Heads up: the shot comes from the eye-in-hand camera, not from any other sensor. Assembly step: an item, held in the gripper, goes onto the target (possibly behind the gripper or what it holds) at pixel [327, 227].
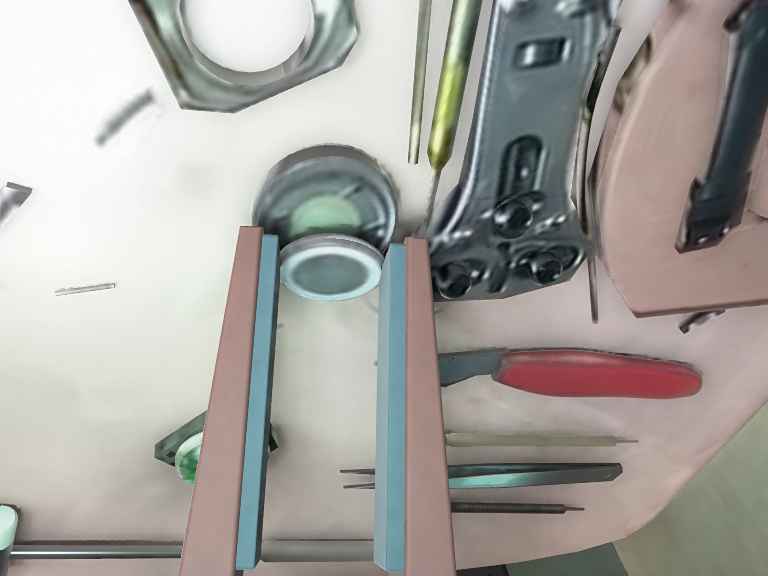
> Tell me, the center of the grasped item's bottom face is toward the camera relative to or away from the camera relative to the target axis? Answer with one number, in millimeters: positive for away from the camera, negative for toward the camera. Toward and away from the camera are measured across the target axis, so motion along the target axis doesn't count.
+6.5
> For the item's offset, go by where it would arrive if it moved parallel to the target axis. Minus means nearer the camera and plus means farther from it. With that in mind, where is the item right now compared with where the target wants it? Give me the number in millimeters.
+6.5 mm
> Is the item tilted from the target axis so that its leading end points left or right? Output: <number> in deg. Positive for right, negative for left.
+13
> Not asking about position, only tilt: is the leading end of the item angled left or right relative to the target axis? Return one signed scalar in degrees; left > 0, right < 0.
-13
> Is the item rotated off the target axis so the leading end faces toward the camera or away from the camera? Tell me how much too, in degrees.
14 degrees toward
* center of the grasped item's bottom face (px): (331,263)
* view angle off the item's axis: 55 degrees
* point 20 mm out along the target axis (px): (343,286)
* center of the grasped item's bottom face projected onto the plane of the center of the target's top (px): (327,250)
